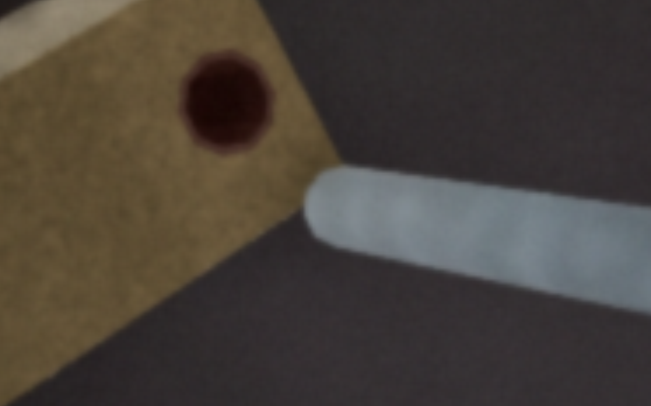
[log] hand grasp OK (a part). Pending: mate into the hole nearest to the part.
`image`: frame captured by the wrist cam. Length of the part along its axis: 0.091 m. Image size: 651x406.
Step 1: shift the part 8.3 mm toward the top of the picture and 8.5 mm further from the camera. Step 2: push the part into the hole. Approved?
No. That move goes the wrong way. Swing the part's back end 5° toward the top of the picture and 4° nearer to the camera, pivoting on its leading end. Move the part 8.3 mm toward the top of the picture and 8.5 mm nearer to the camera. Then slide it straight in.

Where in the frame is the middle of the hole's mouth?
(227, 102)

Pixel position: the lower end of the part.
(334, 205)

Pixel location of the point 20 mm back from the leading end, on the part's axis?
(483, 231)

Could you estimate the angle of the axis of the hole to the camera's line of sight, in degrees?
24

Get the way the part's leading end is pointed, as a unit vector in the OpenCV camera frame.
[-0.51, -0.08, 0.86]

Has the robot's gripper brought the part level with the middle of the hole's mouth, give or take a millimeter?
Yes

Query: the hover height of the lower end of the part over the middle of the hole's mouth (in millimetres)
0.9

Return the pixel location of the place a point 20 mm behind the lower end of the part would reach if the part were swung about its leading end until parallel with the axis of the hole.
(468, 207)

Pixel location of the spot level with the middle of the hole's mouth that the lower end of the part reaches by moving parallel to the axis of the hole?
(329, 205)
